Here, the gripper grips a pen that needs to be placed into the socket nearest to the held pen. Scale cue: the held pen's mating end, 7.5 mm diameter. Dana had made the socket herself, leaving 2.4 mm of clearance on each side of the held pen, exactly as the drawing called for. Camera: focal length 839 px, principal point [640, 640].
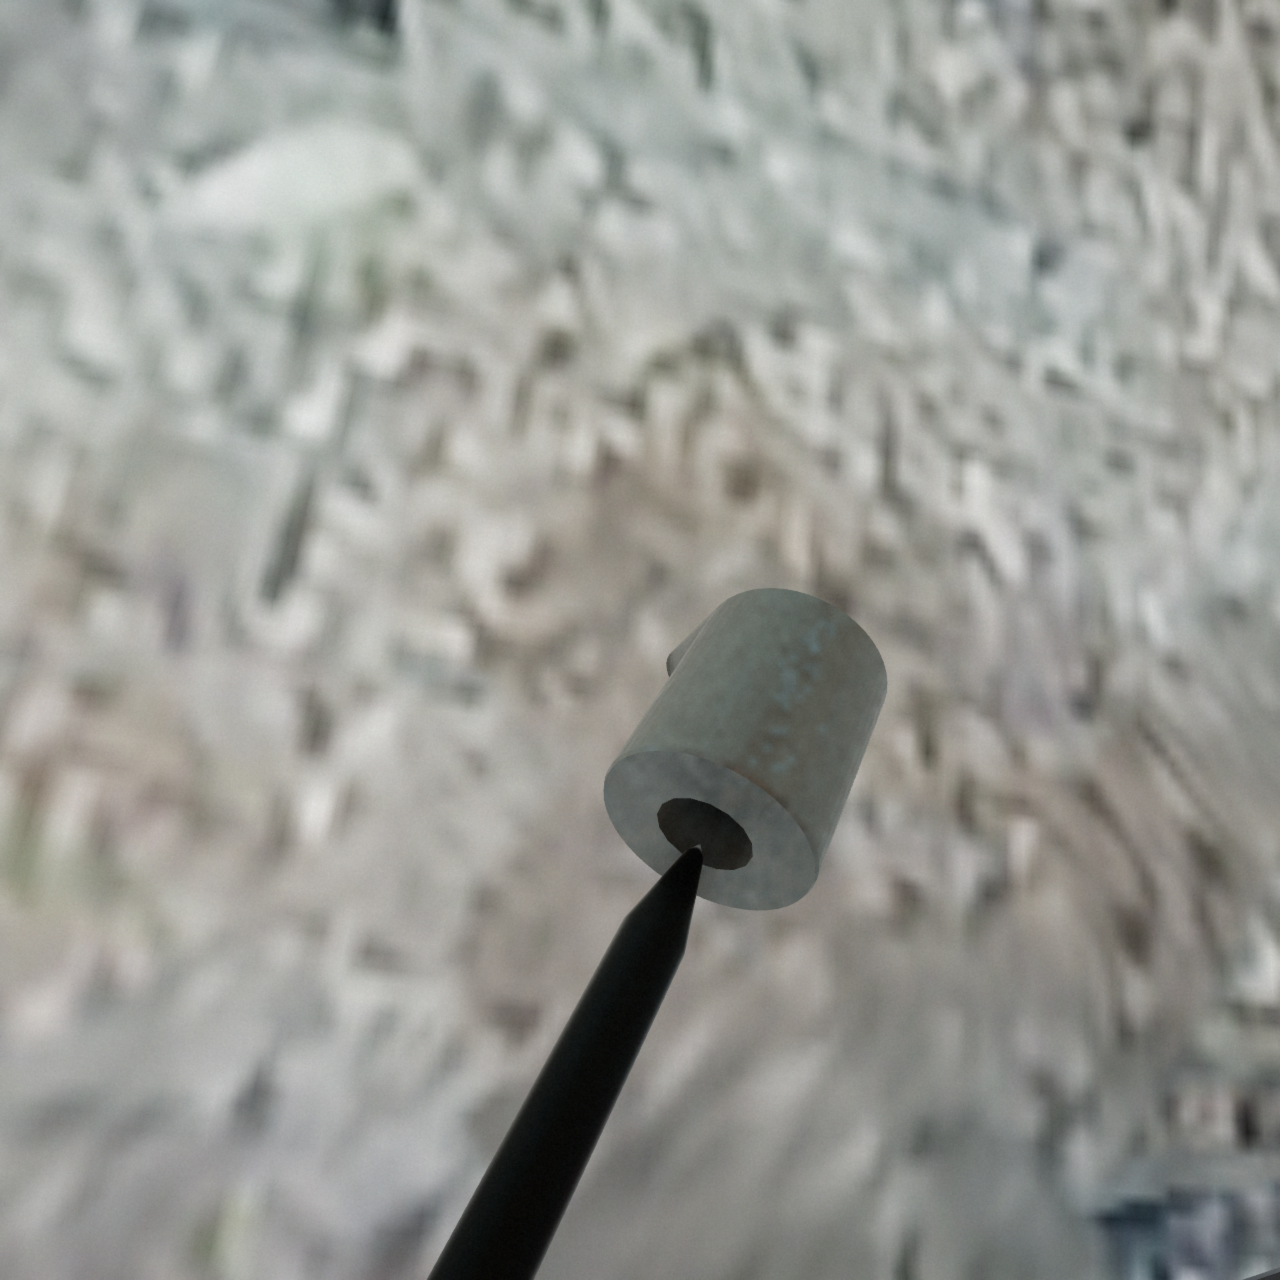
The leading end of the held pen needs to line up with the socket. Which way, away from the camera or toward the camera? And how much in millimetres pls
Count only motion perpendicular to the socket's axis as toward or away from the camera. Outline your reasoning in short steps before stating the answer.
Leading end at [700, 843], socket at [704, 834]
Gap along the axis ≈ 0.4 mm
Pushed straight in, it lands at [701, 841]
Its miss has a component of 7.3 px away from the camera
Scale that way ≈ 4.63 px/mm
Offset = 7.3 / 4.63 = 1.6 mm
=> Toward, 1.6 mm
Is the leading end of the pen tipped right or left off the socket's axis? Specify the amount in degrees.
0°
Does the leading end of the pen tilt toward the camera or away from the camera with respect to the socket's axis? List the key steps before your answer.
If it were straight, the pen would be seen about 57° from end-on
It's seen about 54° from end-on
Its rear end leans 57 - 54 = 3° toward the camera, so its leading end points away from the camera
=> Away
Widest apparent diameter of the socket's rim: 105 px
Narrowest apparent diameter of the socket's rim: 57 px
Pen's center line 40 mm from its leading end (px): [527, 1185]
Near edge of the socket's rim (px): [717, 807]
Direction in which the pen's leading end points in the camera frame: [0.42, -0.56, 0.71]
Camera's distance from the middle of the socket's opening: 10.3 cm
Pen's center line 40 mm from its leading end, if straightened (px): [521, 1189]
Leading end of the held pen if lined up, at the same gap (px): [702, 837]
